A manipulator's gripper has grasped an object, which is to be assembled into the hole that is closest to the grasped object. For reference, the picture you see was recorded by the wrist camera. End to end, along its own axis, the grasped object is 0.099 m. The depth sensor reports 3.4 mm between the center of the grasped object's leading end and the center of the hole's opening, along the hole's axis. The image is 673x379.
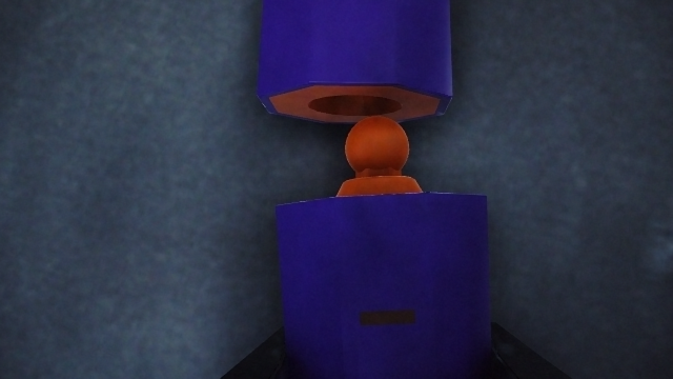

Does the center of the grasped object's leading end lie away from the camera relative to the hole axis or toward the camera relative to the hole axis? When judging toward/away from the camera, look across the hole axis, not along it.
Toward
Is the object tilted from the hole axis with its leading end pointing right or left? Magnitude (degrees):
Left, 4°
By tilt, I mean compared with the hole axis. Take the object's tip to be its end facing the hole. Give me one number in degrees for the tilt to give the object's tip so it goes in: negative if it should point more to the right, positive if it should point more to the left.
-4°
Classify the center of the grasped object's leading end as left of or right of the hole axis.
Right
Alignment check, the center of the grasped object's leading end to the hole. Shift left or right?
Left
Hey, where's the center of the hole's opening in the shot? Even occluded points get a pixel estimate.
[355, 105]
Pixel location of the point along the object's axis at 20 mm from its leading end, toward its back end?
[381, 232]
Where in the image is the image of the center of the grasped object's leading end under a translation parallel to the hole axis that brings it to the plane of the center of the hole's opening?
[375, 97]
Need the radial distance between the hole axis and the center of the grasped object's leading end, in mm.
8.1 mm
